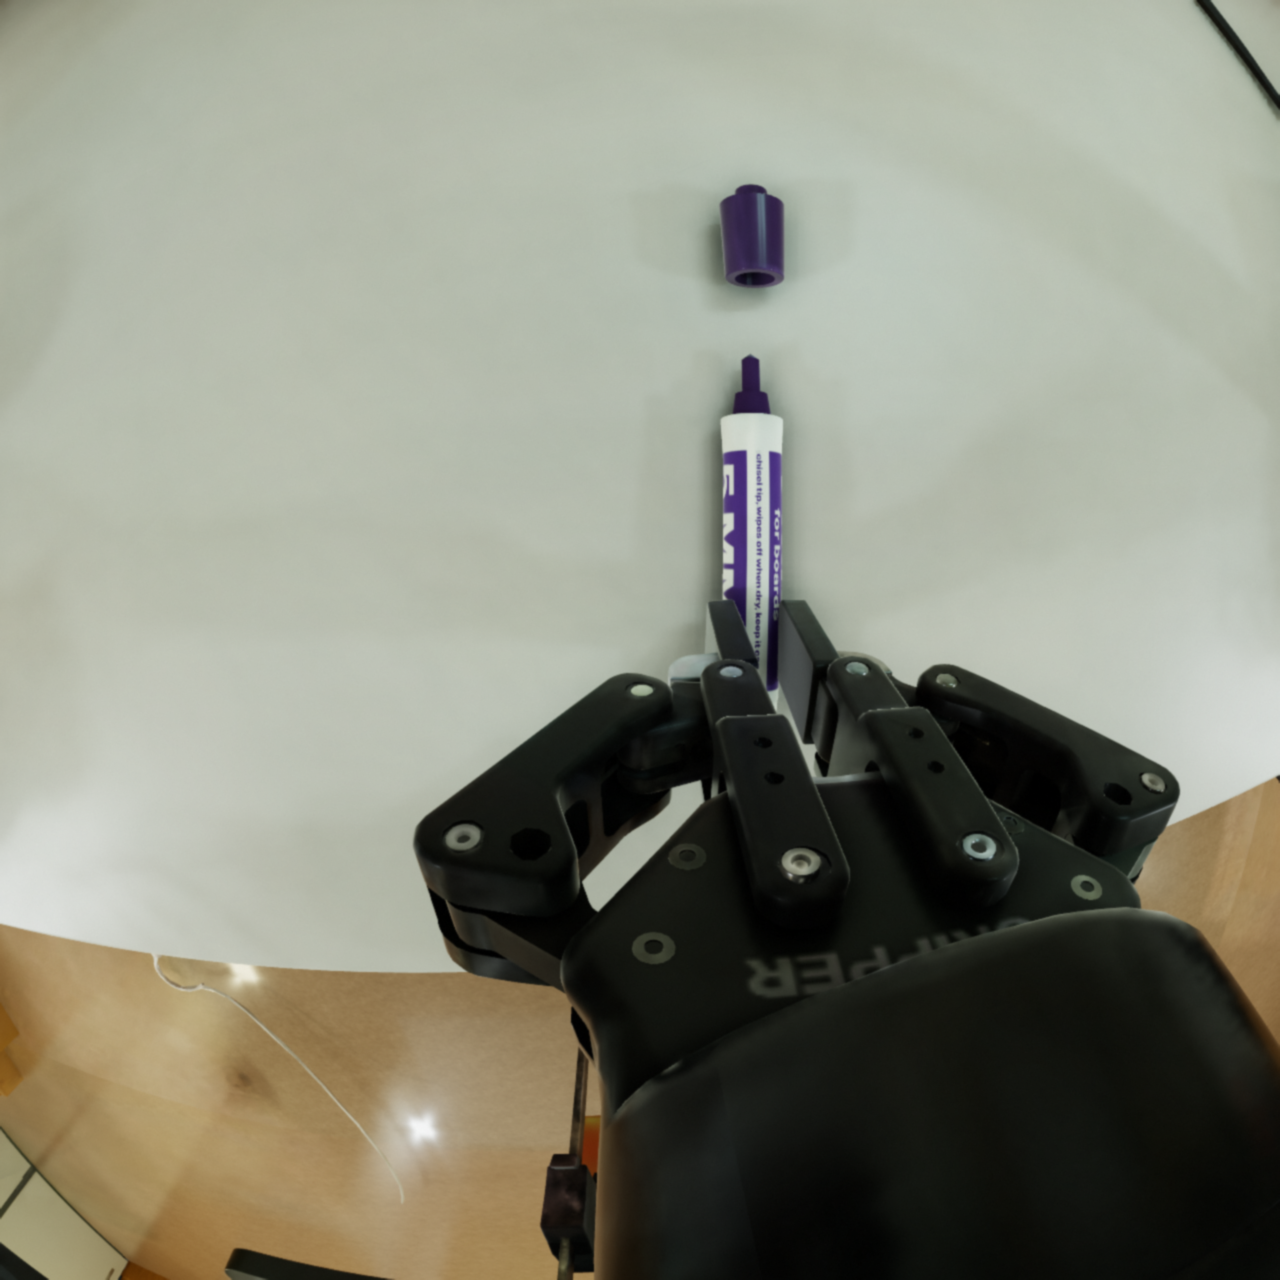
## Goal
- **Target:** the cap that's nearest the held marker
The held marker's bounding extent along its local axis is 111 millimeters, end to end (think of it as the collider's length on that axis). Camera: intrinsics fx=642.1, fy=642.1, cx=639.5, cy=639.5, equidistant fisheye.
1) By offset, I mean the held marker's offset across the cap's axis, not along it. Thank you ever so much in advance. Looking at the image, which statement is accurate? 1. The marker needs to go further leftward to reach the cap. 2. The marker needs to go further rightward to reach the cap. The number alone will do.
2
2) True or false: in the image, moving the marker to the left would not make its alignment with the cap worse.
False
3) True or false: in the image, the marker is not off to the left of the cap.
False
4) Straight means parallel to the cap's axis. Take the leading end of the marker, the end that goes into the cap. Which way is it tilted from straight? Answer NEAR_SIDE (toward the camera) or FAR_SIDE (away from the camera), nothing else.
FAR_SIDE
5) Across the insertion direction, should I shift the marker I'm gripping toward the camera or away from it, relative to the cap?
I should shift it toward the camera.
